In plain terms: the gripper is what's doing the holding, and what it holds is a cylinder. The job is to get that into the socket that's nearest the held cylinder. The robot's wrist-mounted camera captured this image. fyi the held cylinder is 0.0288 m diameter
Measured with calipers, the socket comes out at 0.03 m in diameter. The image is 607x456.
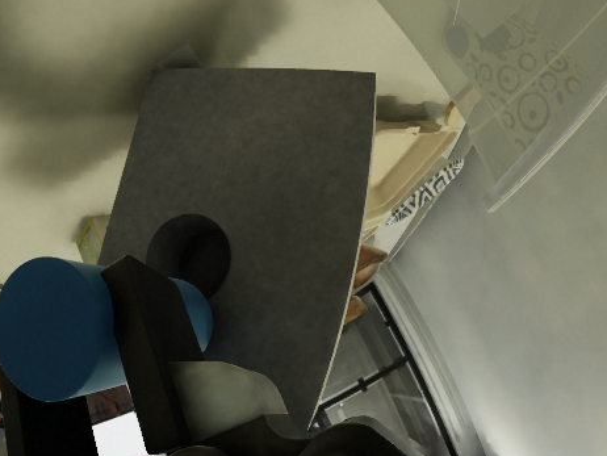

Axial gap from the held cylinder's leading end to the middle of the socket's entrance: 0.0022 m
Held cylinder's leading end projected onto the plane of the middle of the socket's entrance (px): [173, 323]
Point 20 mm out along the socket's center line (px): [157, 249]
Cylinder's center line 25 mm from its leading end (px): [129, 326]

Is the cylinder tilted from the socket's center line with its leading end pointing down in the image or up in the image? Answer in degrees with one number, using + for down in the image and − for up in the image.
-1

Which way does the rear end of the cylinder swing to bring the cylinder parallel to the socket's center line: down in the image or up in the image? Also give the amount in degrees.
1° up
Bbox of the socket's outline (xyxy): [145, 213, 230, 305]

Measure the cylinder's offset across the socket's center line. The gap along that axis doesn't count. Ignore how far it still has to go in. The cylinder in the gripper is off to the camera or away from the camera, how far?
Away from the camera, 1.0 mm.

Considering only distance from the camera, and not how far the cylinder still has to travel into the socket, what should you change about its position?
Move it closer to the camera
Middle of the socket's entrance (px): [186, 258]
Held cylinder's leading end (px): [170, 323]

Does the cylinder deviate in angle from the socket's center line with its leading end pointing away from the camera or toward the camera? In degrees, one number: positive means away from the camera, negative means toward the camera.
1

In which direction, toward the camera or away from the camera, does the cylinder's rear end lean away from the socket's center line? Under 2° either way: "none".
none

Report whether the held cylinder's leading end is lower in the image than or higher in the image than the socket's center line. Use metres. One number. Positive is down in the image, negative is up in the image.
0.0213

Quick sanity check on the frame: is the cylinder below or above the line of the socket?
Below
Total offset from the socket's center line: 0.0213 m
